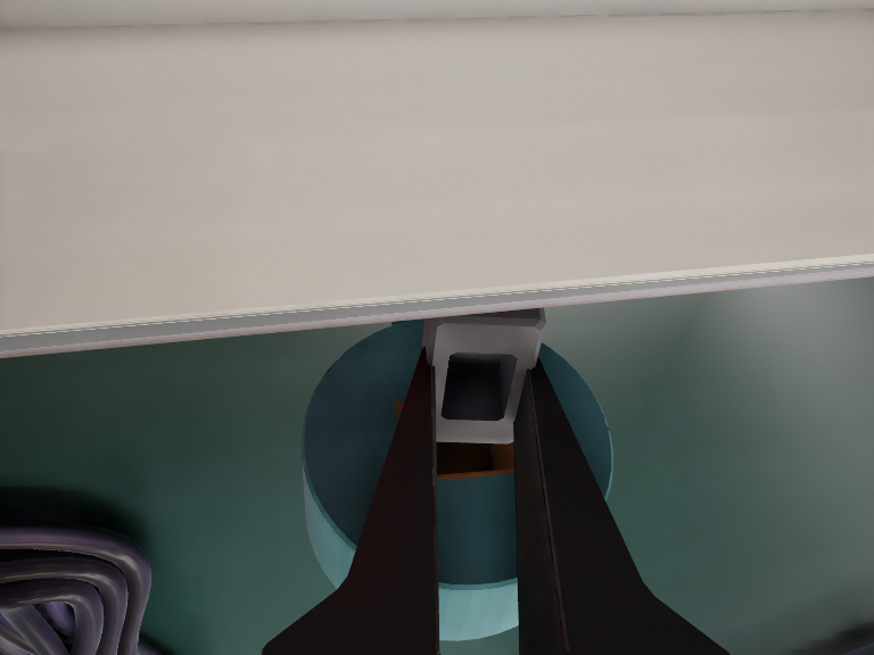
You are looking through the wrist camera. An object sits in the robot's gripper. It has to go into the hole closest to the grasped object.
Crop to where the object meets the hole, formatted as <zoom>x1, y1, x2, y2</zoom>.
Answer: <zoom>300, 290, 620, 610</zoom>
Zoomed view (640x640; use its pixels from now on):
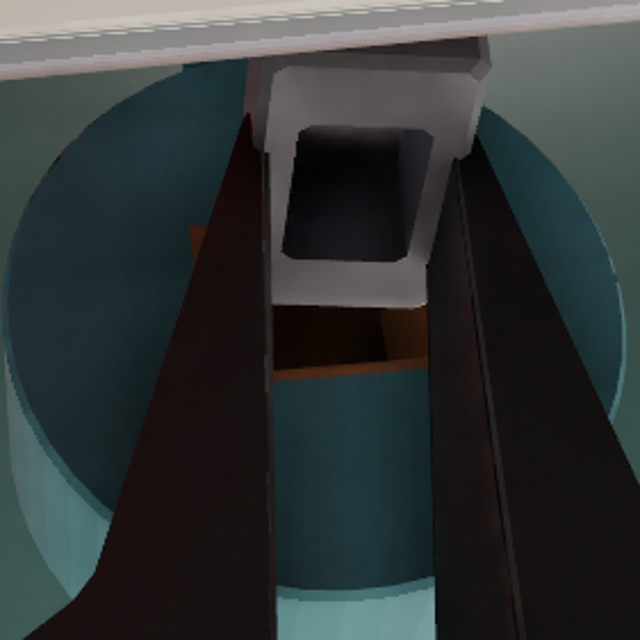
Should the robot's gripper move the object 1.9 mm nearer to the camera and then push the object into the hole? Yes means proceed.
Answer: No. That move goes the wrong way. Swing the object's tail end 4 degrees nearer to the camera, pivoting on its leading end. Turn it 7 degrees anticlockwise, as seen from its tail end. Move the object 1.9 mm further from the camera. Then push it straight in.
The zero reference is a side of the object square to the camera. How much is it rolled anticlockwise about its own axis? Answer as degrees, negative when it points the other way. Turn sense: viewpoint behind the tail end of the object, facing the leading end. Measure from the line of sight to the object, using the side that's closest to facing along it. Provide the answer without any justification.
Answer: 10
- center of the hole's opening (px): (318,295)
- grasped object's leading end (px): (330,252)
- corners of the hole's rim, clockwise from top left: (205,234), (405,220), (434,357), (224,374)
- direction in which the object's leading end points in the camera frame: [-0.08, 0.66, 0.75]
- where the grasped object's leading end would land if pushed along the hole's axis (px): (316,323)
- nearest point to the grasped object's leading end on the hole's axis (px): (332,222)
